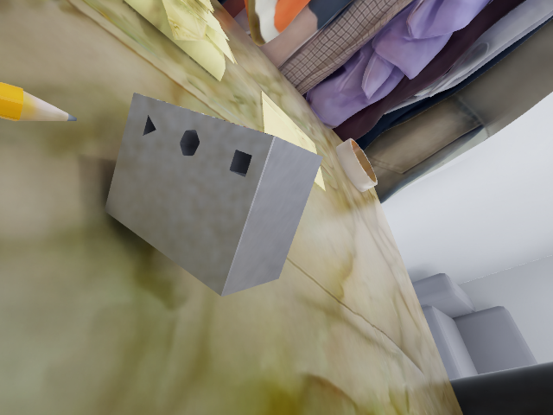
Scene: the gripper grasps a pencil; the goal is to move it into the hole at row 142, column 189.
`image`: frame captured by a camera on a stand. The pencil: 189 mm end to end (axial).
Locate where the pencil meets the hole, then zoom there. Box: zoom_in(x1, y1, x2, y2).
zoom_in(0, 10, 260, 270)
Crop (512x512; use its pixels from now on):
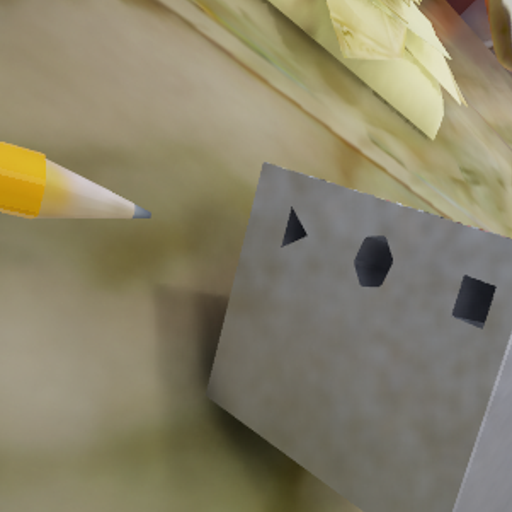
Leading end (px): (150, 215)
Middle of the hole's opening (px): (372, 261)
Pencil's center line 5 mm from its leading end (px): (103, 203)
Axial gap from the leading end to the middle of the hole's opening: 28 mm
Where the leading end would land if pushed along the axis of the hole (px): (332, 262)
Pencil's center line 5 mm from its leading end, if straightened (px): (105, 203)
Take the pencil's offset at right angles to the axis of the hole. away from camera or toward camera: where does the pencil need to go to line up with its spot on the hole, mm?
toward camera, 10 mm
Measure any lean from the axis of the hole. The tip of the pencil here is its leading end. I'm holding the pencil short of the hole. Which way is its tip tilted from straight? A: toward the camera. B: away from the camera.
A
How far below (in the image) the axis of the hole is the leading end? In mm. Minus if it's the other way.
2
